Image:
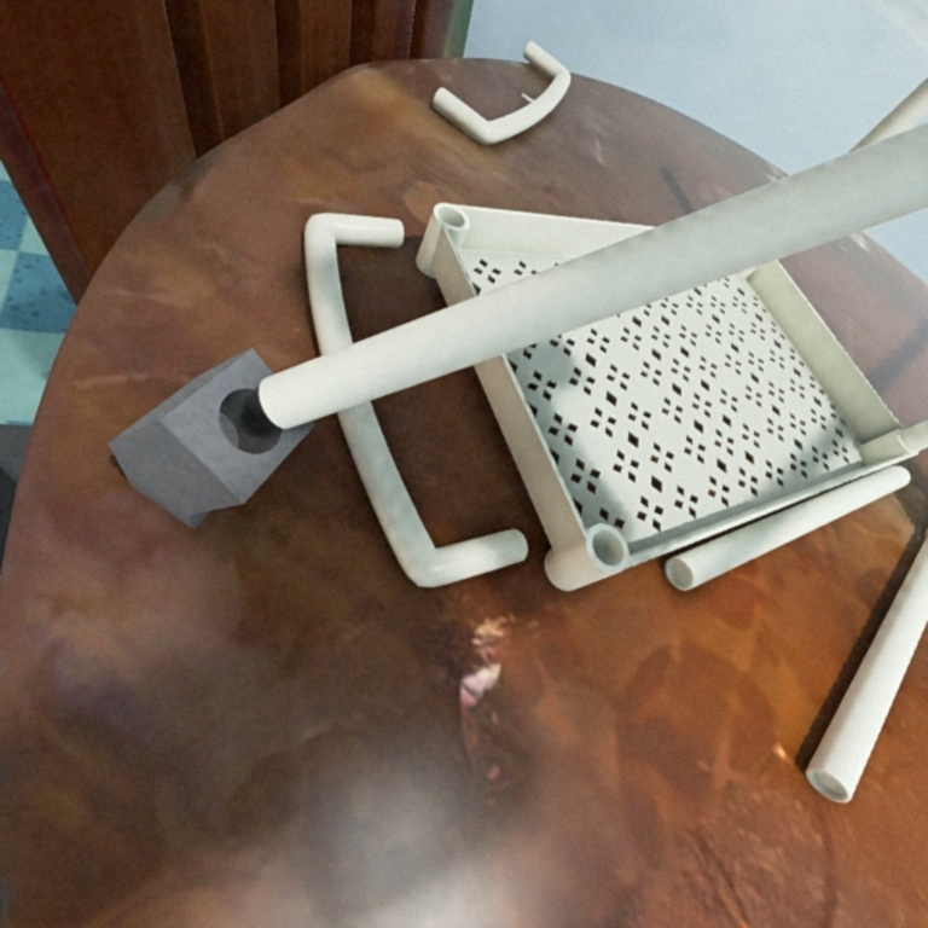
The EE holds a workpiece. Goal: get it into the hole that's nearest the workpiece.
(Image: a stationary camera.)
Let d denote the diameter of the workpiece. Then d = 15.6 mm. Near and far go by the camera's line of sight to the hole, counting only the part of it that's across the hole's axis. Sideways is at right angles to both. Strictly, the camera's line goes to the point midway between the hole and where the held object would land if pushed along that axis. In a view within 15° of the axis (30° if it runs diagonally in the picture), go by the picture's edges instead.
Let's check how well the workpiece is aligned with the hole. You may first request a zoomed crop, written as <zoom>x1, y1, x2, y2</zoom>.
<zoom>190, 280, 460, 550</zoom>
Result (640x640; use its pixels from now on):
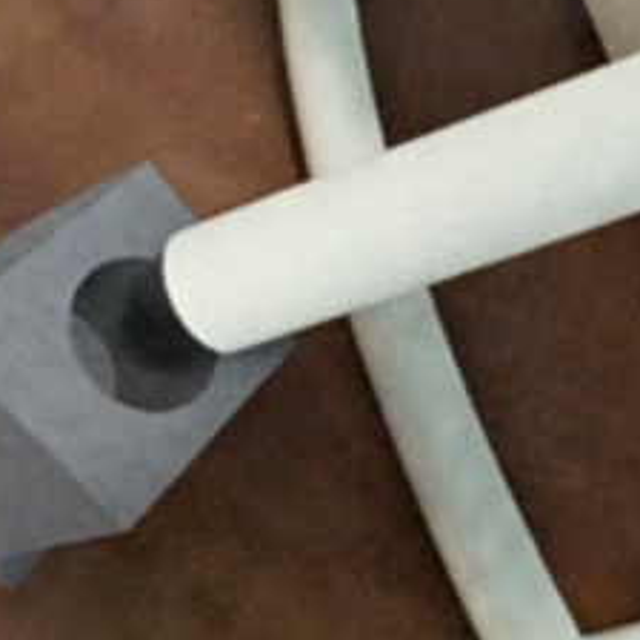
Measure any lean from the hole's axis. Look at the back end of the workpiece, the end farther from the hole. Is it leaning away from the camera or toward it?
Away
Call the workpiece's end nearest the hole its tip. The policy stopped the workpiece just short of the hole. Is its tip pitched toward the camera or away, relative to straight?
Its tip is pitched toward the camera.
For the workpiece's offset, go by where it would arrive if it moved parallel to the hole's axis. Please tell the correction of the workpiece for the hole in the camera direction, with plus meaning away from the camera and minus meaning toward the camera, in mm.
-6.6 mm
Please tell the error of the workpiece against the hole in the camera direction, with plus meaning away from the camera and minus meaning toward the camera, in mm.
+6.6 mm
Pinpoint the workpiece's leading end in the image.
(208, 292)
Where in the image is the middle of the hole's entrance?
(148, 334)
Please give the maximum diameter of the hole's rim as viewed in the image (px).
166 px
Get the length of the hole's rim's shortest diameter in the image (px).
138 px
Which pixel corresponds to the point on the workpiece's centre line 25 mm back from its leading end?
(383, 228)
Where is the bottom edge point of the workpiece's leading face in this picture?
(236, 351)
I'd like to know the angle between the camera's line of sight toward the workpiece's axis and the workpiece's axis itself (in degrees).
56 degrees
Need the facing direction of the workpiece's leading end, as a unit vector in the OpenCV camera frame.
[-0.93, 0.27, 0.26]
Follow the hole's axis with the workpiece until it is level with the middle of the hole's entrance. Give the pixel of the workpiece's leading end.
(183, 302)
